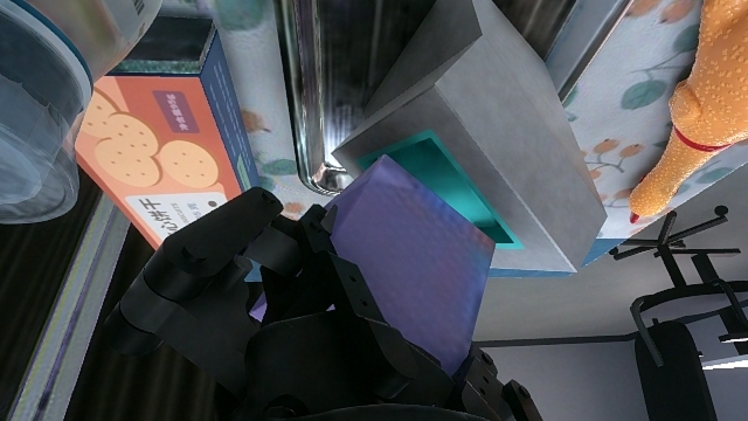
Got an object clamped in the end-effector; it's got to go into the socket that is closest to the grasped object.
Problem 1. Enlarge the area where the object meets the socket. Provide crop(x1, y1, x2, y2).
crop(270, 30, 580, 340)
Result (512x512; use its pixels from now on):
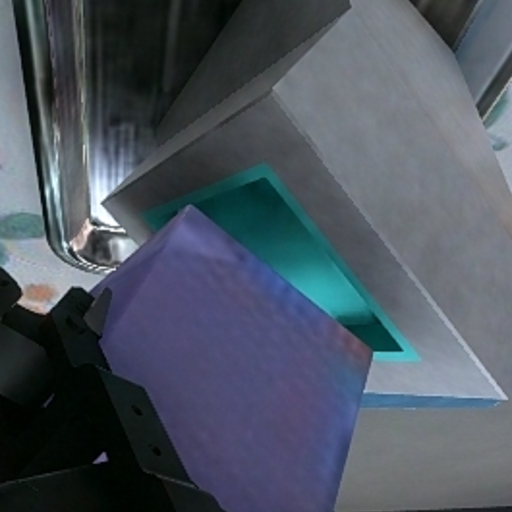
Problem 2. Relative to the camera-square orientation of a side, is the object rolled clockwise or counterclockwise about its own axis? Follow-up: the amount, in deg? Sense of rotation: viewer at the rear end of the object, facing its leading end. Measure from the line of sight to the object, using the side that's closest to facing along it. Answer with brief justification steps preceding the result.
Across its leading end, its midline runs from [124, 252] to [297, 386]
Square to the camera, that would run from [113, 273] to [317, 371]
So it's rolled about 19° clockwise
Final answer: clockwise, 19 degrees
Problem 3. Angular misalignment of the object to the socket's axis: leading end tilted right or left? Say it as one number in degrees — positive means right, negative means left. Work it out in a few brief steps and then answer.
Leading end at [213, 321]
30 mm back along its center line: [178, 396]
If it were straight, that would be at [154, 391]
The difference has a component of 20.4 px right
At about 3.42 px/mm, that's 20.4 / 3.42 = 6.0 mm
Its rear end leans asin(6.0 / 30) = 12° that way, so its leading end points left
Final answer: -12
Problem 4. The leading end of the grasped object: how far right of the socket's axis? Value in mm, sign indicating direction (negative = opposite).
-3.9
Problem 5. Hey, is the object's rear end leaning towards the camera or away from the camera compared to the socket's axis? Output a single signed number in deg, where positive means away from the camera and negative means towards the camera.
-14
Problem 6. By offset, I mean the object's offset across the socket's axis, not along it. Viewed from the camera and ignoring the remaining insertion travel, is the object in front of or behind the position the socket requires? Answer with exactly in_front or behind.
in_front
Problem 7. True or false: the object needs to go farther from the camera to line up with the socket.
True
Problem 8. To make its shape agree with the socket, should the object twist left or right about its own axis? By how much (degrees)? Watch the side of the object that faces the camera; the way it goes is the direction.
right, 9 degrees
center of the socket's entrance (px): [264, 279]
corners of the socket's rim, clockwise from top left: [151, 220], [258, 167], [404, 351], [269, 355]
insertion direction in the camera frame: [0.61, -0.69, 0.39]
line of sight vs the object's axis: 53 degrees
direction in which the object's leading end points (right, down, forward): [0.38, -0.69, 0.61]
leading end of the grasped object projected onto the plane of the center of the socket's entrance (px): [259, 267]
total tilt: 18 degrees
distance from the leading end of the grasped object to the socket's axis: 5.4 mm
